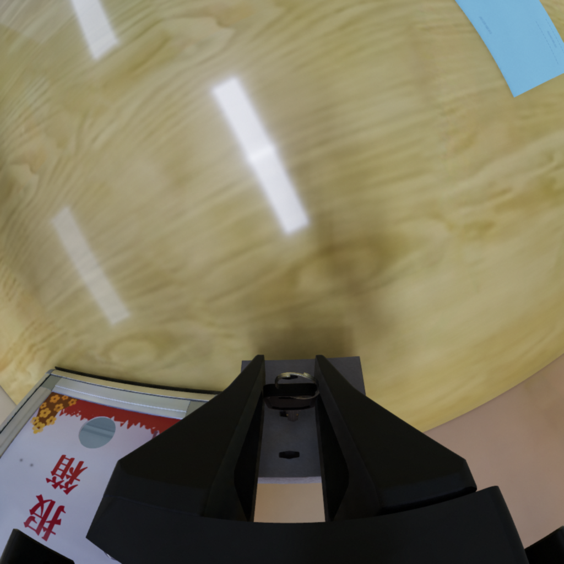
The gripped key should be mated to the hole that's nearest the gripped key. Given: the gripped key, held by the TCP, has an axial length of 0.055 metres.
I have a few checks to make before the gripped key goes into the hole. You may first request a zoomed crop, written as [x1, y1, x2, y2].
[250, 370, 350, 470]
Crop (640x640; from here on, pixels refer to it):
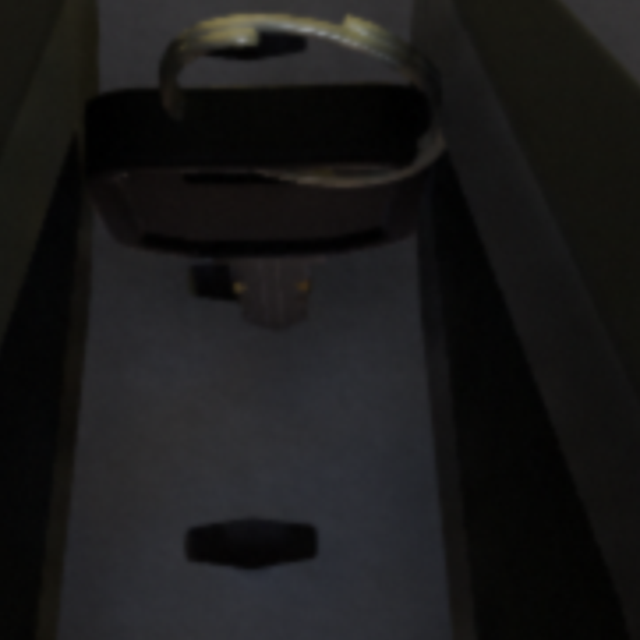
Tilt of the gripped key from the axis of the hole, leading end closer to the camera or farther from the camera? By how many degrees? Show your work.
Leading end at [276, 323]
50 mm back along its center line: [249, 80]
If it were straight, that would be at [247, 51]
The difference has a component of 28.2 px closer to the camera
At about 16.04 px/mm, that's 28.2 / 16.04 = 1.8 mm
Its back end leans asin(1.8 / 50) = 2° that way, so its leading end points farther from the camera
Final answer: Farther, 2 degrees
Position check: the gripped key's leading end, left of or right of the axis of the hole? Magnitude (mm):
Right, 1.6 mm
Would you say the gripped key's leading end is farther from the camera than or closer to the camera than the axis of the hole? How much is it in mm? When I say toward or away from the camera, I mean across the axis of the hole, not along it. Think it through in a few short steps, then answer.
Leading end at [276, 323], hole at [250, 279]
Gap along the axis ≈ 1.8 mm
Pushed straight in, it lands at [276, 330]
Its miss has a component of 53.4 px closer to the camera
Scale that way ≈ 11.44 px/mm
Offset = 53.4 / 11.44 = 4.7 mm
Final answer: Closer, 4.7 mm
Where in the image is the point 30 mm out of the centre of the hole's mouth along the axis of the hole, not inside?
[230, 135]
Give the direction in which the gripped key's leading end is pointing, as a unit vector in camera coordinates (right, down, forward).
[0.06, 0.69, 0.72]
